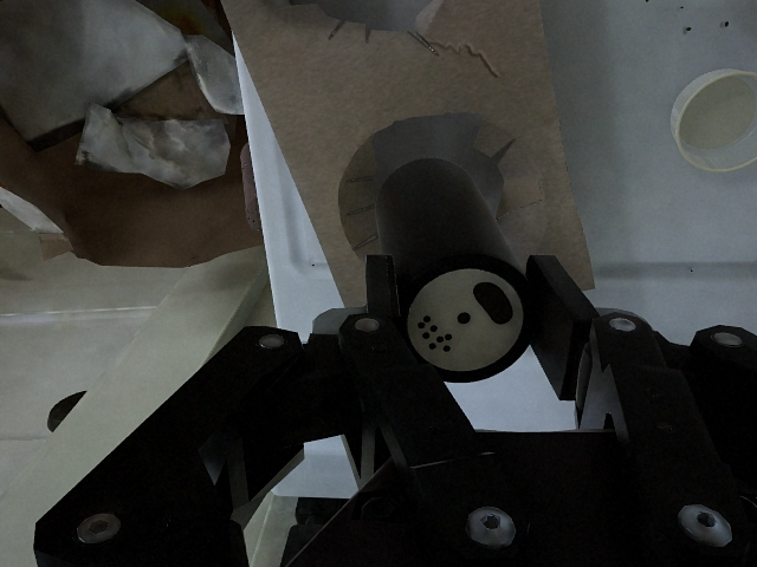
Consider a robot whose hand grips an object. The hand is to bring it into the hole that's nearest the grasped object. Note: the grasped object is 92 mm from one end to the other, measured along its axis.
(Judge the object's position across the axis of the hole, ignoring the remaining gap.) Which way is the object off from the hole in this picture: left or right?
left
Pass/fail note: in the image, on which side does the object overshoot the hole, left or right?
Left
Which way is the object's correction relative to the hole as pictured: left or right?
Right
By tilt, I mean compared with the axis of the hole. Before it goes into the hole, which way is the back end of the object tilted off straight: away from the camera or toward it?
The back end is tilted 4.7° toward the camera.
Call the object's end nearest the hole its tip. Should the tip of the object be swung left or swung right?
It should be swung right.
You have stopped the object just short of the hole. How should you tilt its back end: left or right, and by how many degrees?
Left, 8.0°
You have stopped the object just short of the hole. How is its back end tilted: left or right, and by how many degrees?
Right, 8.0°
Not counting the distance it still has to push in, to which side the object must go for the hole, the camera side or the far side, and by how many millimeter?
To the far side, 5.2 mm.
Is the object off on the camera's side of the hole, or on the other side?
the camera's side
